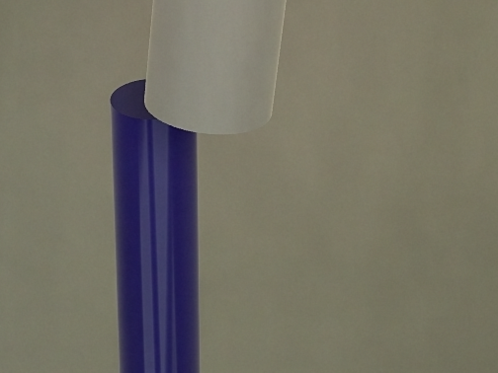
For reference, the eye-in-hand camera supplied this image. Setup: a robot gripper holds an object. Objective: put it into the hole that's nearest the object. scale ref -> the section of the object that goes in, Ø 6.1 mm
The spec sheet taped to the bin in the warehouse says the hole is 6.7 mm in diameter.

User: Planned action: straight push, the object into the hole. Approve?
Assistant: Not yet. Swing the object's tail end 6° left and 4° to the near side, pivoting on its leading end. Shift the object 3.7 mm right and 5.6 mm to the near side. Then push it straight in.
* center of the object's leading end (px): [153, 98]
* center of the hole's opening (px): [208, 105]
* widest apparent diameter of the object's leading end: 87 px
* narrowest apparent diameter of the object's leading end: 41 px
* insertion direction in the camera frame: [0.09, -0.94, -0.33]
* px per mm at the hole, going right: 15.6
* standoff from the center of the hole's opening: 2.4 mm
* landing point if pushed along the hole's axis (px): [156, 66]
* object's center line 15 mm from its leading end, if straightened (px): [136, 284]
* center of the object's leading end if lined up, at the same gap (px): [204, 139]
